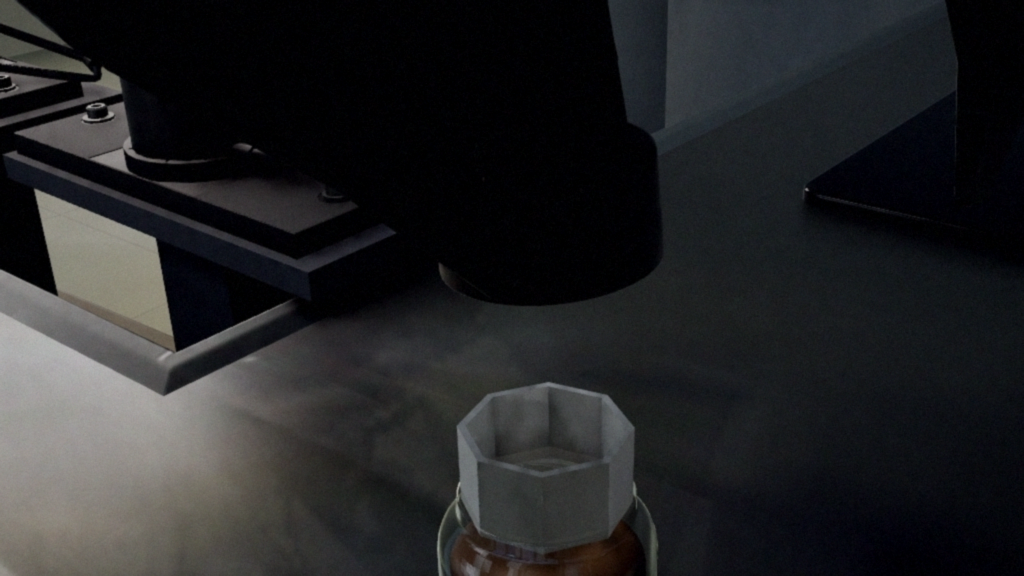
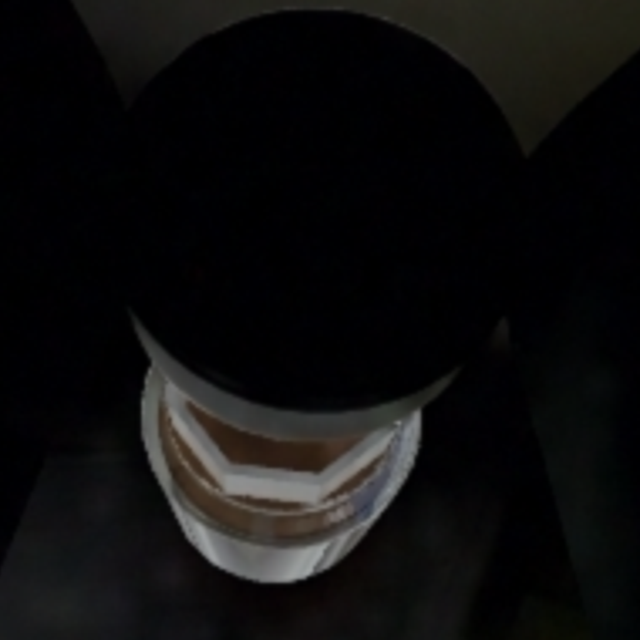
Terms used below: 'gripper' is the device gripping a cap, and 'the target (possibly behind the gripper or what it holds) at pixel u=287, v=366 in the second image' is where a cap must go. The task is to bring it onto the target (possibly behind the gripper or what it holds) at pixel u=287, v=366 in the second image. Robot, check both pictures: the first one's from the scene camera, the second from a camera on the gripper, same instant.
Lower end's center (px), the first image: (551, 259)
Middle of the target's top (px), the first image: (545, 426)
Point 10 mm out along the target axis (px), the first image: (544, 377)
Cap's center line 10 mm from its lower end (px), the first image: (546, 201)
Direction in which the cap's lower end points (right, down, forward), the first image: [0.10, 0.91, 0.40]
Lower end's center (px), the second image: (309, 257)
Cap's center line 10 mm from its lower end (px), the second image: (315, 226)
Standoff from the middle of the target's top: 33 mm
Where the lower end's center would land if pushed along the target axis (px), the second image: (294, 351)
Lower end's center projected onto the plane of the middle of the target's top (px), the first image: (555, 430)
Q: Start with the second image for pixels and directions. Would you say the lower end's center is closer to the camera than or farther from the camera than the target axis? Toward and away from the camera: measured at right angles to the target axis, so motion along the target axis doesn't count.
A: Farther
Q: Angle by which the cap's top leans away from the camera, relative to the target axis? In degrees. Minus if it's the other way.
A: -5
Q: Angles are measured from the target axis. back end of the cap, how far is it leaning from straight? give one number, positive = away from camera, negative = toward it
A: -5°
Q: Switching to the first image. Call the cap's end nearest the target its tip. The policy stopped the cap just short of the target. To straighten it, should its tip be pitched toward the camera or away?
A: Its tip should be pitched away from the camera.
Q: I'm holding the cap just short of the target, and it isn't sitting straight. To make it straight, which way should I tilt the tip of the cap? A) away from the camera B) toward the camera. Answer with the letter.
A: A
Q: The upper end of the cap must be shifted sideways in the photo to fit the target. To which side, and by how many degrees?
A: Right, 4°
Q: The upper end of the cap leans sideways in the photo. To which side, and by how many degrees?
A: Left, 4°
